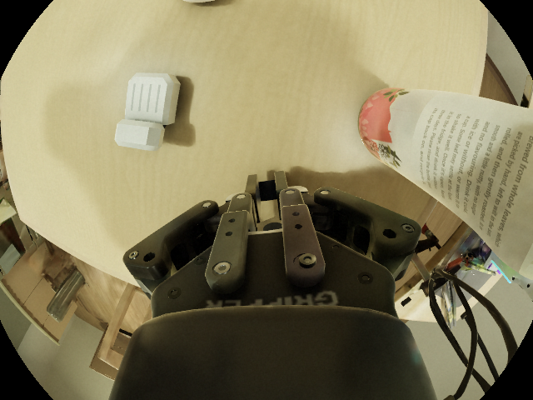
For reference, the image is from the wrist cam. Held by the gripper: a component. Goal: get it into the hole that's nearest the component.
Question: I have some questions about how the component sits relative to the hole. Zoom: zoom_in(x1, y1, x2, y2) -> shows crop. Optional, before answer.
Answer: zoom_in(220, 160, 320, 260)
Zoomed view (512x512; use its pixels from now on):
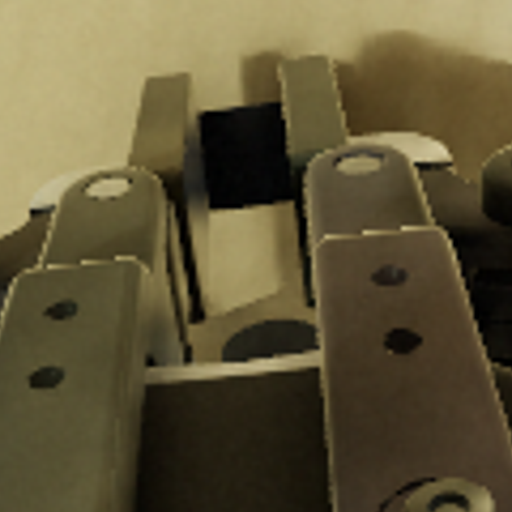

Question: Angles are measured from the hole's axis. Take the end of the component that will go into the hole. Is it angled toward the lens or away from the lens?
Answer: Toward the lens

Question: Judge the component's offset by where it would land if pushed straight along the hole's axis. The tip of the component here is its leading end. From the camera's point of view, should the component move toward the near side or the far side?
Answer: Toward the near side.

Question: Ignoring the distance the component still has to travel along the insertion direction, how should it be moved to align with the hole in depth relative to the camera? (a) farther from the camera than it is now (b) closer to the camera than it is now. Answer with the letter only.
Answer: b
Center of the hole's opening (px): [274, 349]
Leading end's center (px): [256, 203]
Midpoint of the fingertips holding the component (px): [245, 130]
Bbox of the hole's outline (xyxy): [222, 319, 328, 382]
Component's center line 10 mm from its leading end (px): [247, 138]
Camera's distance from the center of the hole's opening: 16.1 cm
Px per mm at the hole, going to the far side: 3.8
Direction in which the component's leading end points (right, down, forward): [0.14, 0.99, 0.05]
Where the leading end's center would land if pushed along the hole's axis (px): [273, 323]
